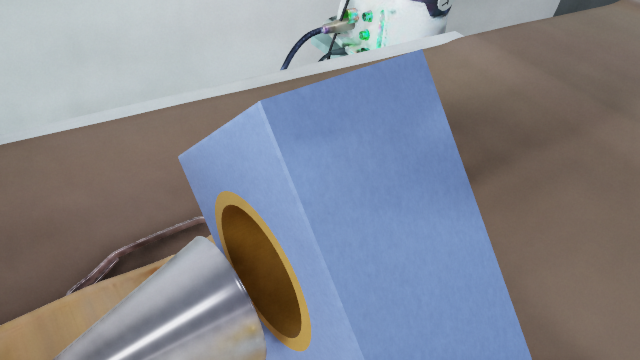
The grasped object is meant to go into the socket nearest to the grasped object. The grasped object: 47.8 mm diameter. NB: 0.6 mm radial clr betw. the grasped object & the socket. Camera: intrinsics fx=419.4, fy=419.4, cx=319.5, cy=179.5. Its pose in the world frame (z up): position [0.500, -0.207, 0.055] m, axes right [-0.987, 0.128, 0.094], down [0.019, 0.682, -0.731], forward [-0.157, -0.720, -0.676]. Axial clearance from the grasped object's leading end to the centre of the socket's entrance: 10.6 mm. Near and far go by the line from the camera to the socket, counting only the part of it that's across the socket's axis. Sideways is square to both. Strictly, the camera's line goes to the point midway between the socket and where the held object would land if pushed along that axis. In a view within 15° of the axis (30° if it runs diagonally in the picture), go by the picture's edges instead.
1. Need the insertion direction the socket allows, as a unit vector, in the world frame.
[-0.86, -0.52, 0.00]
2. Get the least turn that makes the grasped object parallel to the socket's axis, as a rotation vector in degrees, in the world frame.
[-1, 1, -1]
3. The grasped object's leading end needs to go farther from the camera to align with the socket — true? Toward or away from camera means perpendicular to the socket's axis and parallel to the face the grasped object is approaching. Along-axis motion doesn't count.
no
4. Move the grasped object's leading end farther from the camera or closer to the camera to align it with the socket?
closer
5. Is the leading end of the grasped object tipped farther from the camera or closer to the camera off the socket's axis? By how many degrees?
farther, 2 degrees
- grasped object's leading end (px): (227, 299)
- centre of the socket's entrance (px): (257, 271)
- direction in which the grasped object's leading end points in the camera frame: [0.77, -0.36, 0.53]
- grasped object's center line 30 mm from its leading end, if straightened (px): (140, 349)
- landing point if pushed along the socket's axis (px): (254, 283)
